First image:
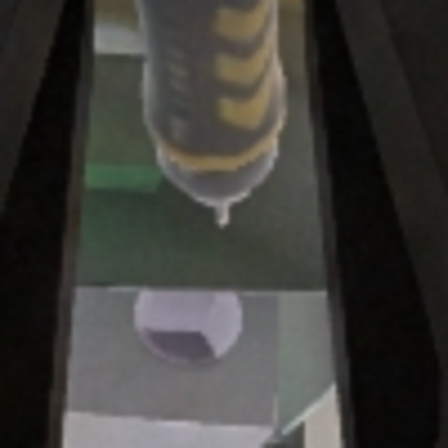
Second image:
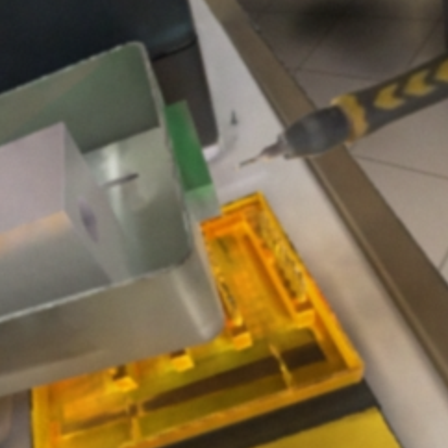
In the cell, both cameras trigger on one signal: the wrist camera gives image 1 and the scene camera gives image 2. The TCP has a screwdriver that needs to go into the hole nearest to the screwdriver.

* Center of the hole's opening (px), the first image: x=188, y=315
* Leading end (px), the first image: x=221, y=220
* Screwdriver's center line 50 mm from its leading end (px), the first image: x=211, y=50
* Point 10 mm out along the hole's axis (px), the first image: x=194, y=299
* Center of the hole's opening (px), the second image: x=89, y=219
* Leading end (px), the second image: x=234, y=168
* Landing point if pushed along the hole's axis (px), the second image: x=89, y=220
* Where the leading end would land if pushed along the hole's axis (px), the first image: x=186, y=313
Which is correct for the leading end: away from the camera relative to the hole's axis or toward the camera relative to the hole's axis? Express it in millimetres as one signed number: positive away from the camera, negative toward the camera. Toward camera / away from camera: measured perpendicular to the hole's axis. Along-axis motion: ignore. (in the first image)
+0.3
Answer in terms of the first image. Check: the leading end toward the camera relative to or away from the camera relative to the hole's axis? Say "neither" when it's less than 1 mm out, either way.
neither
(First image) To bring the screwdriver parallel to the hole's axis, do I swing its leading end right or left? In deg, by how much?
Left, 7.8°
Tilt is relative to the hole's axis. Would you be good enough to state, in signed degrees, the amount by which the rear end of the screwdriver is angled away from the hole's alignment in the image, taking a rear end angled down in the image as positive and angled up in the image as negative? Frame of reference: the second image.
-3.4°
